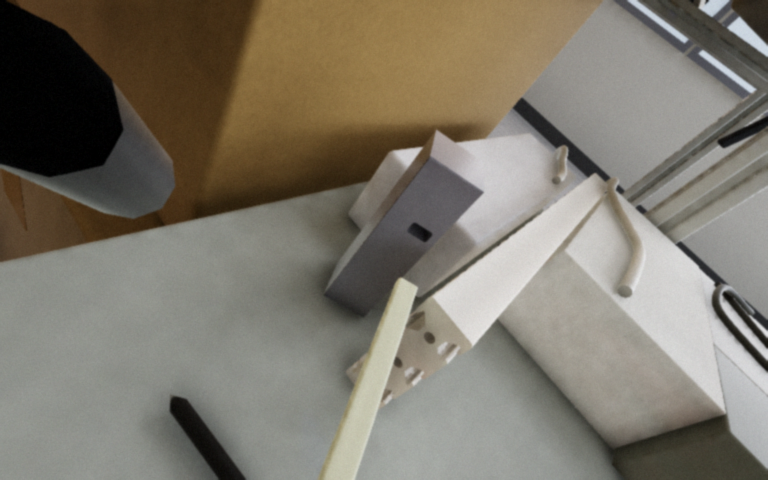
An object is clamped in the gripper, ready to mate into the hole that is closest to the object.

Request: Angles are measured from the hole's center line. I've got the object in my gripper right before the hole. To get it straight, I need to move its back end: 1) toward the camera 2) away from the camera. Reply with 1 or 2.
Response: 1
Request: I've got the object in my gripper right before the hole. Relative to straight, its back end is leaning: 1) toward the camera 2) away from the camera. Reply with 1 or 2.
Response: 2
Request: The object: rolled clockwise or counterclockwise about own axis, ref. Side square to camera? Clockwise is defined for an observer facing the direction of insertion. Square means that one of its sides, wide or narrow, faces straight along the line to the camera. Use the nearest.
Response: Clockwise
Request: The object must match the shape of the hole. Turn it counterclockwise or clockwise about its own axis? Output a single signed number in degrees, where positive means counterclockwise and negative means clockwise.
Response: -5.5
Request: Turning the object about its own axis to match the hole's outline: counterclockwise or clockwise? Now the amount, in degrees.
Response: Clockwise, 5.5°
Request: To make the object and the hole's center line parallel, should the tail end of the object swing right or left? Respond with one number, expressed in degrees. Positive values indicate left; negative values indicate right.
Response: -5.9
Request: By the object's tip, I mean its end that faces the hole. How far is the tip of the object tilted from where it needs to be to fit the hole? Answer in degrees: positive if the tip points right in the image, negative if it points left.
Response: +5.9°
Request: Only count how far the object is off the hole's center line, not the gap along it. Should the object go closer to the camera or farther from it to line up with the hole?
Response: Closer
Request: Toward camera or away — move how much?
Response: 0.9 mm toward the camera.
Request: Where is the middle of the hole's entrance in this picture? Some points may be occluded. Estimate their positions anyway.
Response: [419, 232]
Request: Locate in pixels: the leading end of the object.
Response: [407, 283]
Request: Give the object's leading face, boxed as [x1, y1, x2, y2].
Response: [395, 275, 419, 292]
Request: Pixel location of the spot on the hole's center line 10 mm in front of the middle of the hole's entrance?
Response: [416, 246]
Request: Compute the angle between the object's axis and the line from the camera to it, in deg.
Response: 48.0°
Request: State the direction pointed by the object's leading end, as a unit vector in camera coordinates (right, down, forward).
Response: [0.30, -0.61, 0.73]
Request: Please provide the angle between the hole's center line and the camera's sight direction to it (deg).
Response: 36.6°
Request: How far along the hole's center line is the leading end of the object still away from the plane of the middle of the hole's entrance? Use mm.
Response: 31.5 mm
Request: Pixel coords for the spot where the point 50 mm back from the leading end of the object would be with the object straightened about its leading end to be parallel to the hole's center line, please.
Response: [379, 415]
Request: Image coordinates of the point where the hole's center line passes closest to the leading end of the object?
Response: [409, 282]
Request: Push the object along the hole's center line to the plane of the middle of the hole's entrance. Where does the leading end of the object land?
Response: [417, 233]
